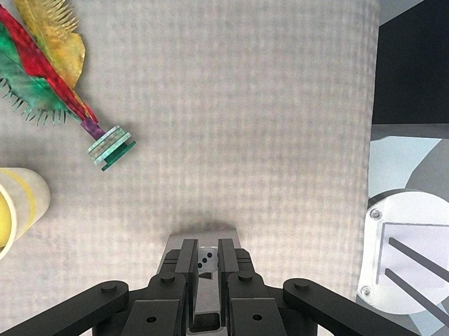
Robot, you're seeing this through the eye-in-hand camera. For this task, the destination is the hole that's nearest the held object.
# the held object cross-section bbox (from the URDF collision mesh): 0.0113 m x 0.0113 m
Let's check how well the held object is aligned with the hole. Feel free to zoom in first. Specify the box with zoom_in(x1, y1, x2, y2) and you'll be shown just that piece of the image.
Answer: zoom_in(150, 216, 270, 336)
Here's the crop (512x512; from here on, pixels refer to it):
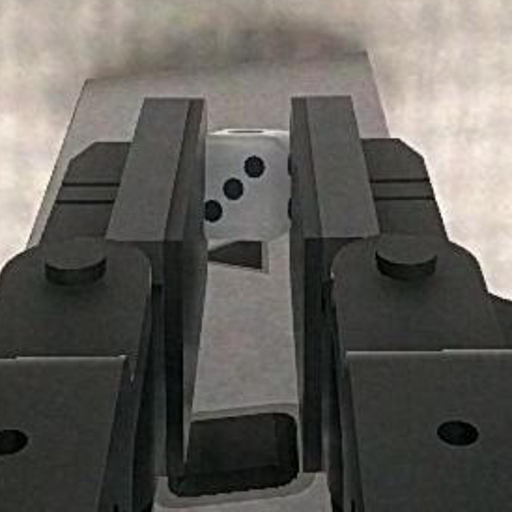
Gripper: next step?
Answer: Tilt the held object's tail end 6° to the left and 16° toward the viewer, pivoting on its leading end. Turn it 13° anticlockwise, as seen from its tail end. Shift the held object 3.8 mm to the left. Then push it straight in.
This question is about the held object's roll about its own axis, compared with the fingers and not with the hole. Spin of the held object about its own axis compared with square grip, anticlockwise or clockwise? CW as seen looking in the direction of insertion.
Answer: Clockwise
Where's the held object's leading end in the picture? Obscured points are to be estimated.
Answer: (246, 235)
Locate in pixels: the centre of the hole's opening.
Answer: (233, 452)
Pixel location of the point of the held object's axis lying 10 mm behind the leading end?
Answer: (246, 143)
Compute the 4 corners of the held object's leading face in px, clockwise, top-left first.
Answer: (185, 241), (212, 227), (303, 229), (282, 244)
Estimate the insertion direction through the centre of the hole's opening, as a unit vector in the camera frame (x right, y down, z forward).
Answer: [0.09, 0.99, 0.13]
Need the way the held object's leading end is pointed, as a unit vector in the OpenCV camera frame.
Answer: [0.01, 0.99, -0.16]
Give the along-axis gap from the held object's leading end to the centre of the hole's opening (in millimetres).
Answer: 25.7 mm
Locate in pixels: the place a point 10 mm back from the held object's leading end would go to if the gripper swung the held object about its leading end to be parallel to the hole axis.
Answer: (237, 149)
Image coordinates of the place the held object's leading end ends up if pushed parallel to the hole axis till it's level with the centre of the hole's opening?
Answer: (267, 449)
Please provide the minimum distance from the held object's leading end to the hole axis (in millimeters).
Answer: 3.8 mm
